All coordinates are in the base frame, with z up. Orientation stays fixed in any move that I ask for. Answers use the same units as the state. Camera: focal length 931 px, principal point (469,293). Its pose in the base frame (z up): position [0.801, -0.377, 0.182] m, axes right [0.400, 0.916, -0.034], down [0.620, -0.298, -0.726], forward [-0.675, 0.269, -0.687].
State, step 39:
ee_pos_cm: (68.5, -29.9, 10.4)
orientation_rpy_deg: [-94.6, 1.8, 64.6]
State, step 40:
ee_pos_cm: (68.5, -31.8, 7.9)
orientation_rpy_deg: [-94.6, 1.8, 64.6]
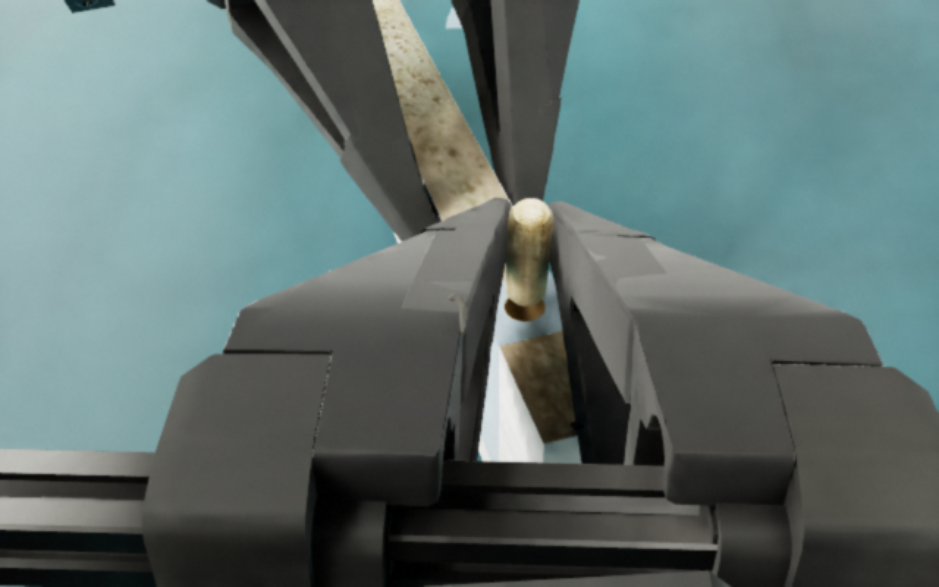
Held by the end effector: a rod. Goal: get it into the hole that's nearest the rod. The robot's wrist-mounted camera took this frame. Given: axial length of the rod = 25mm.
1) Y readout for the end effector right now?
-31.8 cm
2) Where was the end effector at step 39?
(68.5, -29.9, 10.4)
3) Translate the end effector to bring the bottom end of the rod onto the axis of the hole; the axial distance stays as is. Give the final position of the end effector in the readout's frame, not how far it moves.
(68.7, -31.9, 7.9)
